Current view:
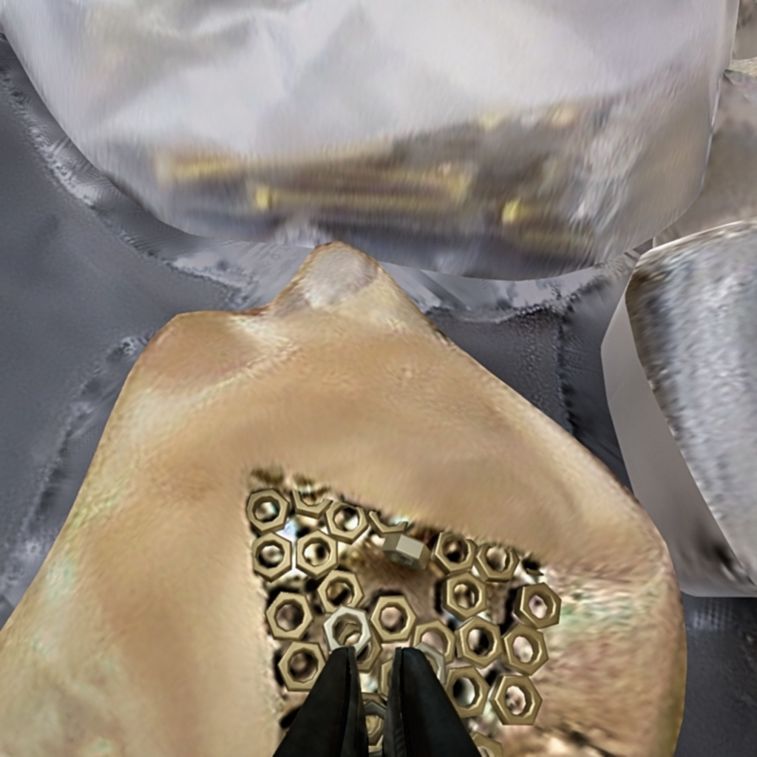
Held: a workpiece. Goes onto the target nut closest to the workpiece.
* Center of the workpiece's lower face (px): (372, 731)
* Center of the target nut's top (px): (364, 718)
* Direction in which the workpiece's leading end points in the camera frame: [0.00, 0.43, 0.91]
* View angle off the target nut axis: 7 degrees
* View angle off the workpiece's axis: 5 degrees
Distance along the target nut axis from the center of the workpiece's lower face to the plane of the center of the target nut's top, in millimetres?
Can't tell exactly from nearly end-on: about 2 to 15 mm. A look from the side would settle it.
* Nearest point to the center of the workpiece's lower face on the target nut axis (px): (373, 718)
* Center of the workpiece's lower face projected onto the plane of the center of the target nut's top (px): (364, 730)
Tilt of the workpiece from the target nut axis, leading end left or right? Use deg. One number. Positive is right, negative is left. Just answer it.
8
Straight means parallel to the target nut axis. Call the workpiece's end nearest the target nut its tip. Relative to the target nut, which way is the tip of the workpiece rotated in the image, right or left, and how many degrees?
Right, 8 degrees
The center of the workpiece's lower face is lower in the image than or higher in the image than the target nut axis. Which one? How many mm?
1.8 mm lower
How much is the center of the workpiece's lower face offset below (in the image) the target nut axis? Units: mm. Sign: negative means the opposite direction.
1.8
